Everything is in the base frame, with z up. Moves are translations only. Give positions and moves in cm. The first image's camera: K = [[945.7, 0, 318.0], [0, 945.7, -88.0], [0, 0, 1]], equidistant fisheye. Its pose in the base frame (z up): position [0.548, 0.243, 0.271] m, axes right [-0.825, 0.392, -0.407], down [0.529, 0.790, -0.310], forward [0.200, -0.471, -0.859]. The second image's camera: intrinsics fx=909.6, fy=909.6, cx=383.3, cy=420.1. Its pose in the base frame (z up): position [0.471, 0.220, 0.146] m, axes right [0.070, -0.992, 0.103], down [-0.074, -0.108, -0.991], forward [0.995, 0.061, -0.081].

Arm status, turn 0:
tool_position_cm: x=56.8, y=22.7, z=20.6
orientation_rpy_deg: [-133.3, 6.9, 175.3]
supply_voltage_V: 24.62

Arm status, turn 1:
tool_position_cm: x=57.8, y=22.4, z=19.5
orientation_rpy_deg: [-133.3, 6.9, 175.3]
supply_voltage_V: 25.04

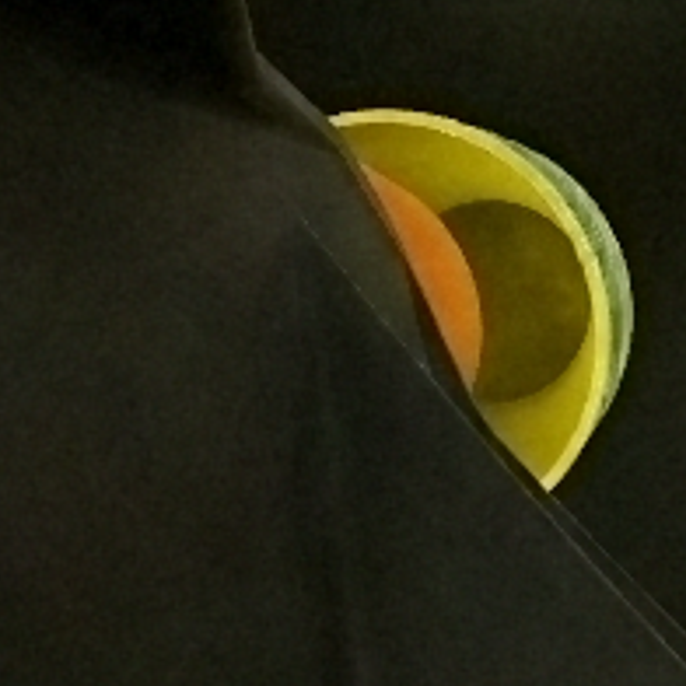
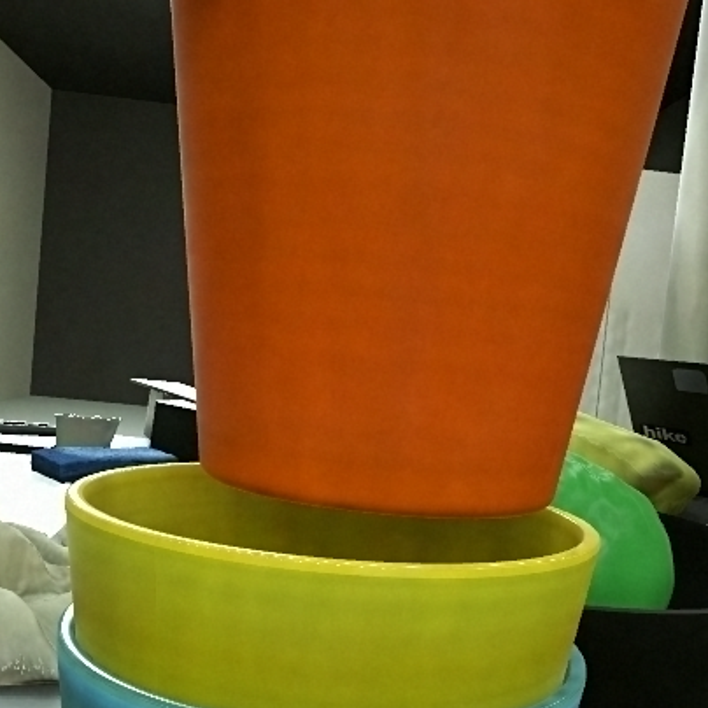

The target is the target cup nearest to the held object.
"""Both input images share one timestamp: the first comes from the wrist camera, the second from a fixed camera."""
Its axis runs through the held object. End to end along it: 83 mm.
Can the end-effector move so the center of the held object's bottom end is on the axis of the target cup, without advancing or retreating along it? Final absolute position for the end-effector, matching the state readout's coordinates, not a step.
x=57.2, y=22.9, z=19.5
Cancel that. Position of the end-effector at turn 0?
x=56.8, y=22.7, z=20.6
